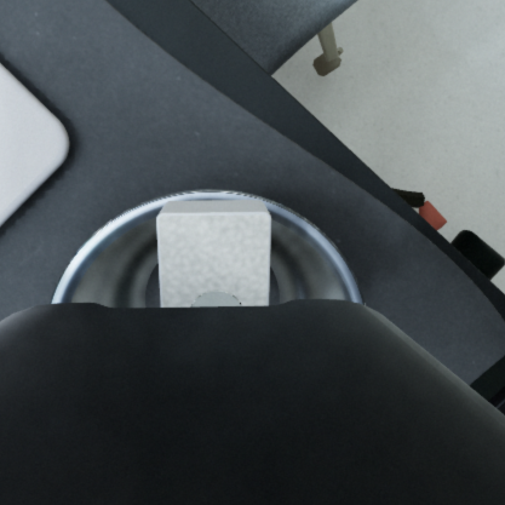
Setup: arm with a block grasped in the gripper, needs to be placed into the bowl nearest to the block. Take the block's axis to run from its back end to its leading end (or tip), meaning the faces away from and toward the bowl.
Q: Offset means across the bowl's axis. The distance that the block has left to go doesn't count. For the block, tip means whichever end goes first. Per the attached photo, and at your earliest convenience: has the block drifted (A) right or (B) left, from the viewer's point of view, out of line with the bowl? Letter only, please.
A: A
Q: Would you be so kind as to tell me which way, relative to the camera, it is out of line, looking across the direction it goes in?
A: Toward the camera
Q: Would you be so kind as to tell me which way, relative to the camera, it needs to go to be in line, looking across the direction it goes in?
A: Away from the camera
